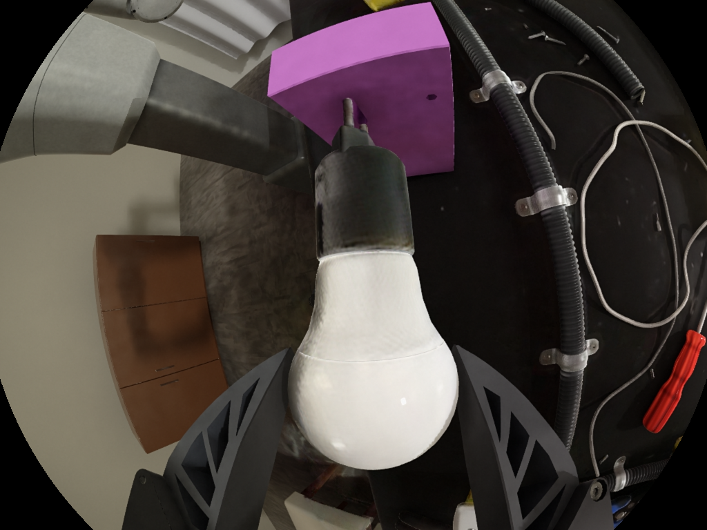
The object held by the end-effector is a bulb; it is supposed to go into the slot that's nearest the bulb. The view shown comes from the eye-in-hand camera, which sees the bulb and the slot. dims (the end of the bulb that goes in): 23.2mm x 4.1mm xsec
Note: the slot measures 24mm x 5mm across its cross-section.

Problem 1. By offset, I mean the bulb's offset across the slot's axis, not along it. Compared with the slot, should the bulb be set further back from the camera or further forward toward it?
Further back

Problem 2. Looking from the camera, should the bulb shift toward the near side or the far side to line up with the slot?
Far side

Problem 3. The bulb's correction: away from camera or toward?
Away from the camera.

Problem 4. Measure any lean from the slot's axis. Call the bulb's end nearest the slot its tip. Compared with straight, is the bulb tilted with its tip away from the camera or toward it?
It's tilted with its tip away from the camera.

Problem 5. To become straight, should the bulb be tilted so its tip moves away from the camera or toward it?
It should be tilted so its tip moves toward the camera.

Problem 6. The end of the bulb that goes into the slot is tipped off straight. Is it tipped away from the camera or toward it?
away
